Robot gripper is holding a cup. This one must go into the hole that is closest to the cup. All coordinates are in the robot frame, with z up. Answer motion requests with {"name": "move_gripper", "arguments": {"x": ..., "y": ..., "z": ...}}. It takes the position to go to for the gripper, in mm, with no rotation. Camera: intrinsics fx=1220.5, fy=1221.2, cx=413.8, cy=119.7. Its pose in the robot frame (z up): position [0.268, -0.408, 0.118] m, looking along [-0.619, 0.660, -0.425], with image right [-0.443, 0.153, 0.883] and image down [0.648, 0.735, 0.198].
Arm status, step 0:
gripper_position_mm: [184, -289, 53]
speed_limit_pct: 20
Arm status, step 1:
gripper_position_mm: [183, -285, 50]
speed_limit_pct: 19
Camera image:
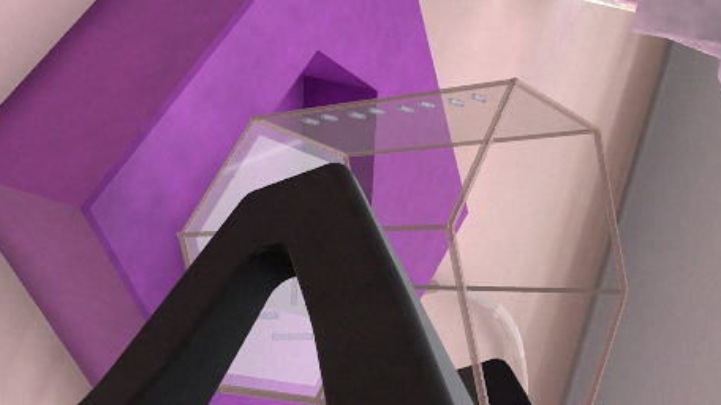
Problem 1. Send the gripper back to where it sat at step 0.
{"name": "move_gripper", "arguments": {"x": 184, "y": -289, "z": 53}}

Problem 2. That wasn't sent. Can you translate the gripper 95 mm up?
{"name": "move_gripper", "arguments": {"x": 183, "y": -285, "z": 145}}

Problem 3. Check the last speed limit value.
19%

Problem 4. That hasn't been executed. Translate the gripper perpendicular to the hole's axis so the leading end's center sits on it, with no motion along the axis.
{"name": "move_gripper", "arguments": {"x": 164, "y": -280, "z": 50}}
